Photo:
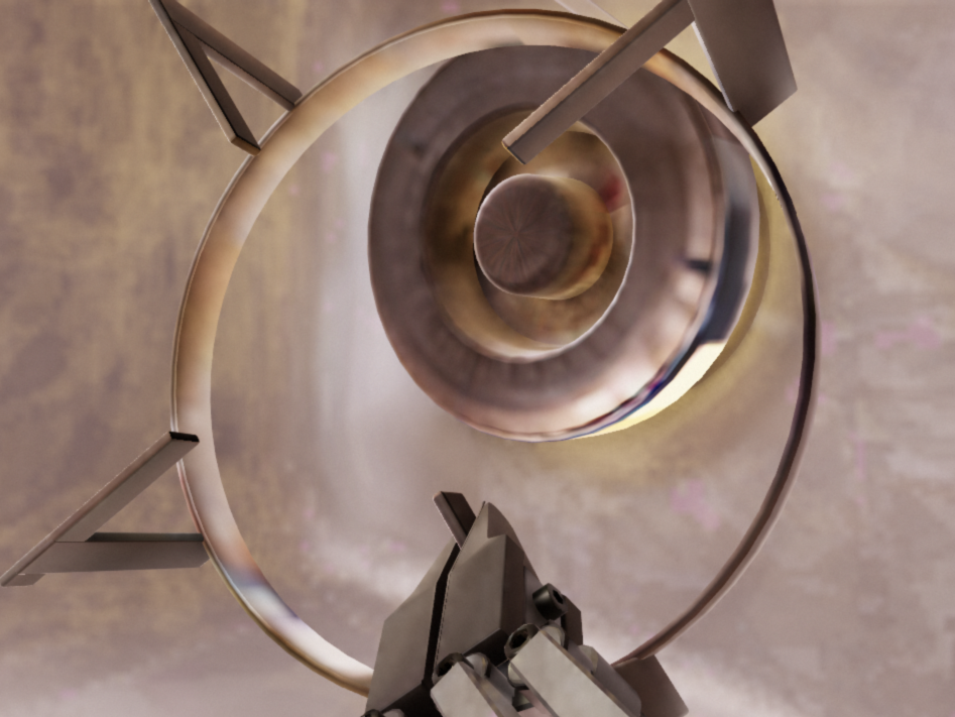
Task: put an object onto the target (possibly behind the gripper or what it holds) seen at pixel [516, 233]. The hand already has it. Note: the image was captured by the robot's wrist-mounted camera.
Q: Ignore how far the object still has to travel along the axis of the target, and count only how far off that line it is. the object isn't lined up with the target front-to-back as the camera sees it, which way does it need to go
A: back, away from the camera
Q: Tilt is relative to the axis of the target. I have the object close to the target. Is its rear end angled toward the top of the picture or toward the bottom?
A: Top
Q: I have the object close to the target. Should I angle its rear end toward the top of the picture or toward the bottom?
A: Bottom
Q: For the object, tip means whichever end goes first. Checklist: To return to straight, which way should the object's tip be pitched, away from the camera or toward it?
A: The tip should be pitched 9° toward the camera.
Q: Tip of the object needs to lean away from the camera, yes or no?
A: No
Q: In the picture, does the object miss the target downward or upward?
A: It misses downward in the picture.
